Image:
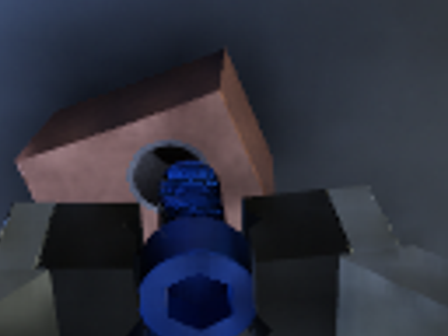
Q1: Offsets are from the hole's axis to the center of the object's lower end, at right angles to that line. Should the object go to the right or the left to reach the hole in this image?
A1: The left

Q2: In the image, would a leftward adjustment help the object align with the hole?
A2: Yes

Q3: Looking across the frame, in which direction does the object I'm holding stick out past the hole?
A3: To the right.

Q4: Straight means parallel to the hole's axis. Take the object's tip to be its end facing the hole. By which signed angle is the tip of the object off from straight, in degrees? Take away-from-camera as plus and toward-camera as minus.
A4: -3°

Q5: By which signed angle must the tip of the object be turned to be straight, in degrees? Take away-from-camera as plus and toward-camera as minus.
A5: +3°

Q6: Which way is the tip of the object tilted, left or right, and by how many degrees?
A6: Left, 6 degrees
